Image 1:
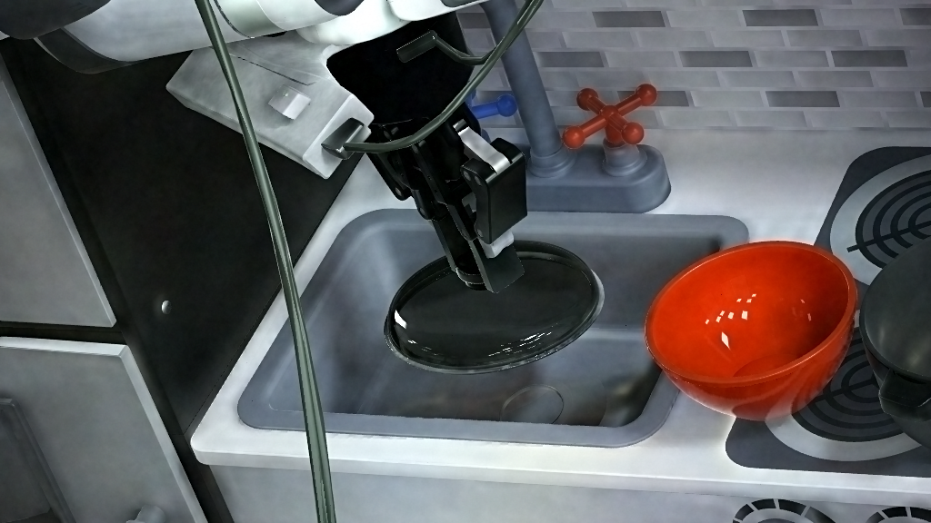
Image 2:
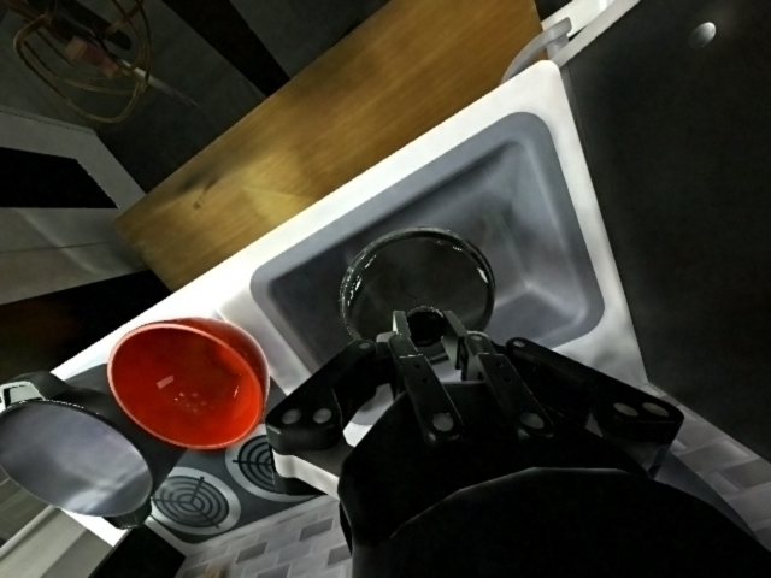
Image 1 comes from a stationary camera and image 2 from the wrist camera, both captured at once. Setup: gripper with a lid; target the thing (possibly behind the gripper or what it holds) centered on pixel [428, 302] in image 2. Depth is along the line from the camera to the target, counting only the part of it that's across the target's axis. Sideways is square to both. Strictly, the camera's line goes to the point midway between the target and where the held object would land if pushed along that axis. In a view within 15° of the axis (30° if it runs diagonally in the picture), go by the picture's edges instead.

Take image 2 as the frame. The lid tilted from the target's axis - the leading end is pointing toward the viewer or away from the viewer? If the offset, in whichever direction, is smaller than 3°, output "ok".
Toward
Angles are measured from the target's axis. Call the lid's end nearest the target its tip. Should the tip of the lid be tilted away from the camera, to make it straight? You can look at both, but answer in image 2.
Yes
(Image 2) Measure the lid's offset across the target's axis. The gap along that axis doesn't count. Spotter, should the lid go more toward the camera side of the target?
No
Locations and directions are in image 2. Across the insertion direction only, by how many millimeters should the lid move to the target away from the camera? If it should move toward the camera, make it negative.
+7.0 mm
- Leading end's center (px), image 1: (494, 314)
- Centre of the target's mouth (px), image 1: (493, 319)
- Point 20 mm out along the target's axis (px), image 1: (483, 292)
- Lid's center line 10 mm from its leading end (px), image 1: (490, 299)
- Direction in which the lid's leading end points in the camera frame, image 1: [0.19, 0.85, 0.50]
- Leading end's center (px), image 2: (417, 303)
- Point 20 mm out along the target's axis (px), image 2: (431, 311)
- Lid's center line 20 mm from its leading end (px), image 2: (420, 317)
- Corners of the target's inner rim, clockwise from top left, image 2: (264, 286), (524, 131), (589, 318), (362, 418)
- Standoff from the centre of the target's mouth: 11.4 mm
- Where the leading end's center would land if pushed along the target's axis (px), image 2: (415, 298)
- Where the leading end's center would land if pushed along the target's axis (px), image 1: (500, 330)
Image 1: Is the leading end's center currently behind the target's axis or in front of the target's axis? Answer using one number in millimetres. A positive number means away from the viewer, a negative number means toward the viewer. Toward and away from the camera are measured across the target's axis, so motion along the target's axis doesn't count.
-11.0
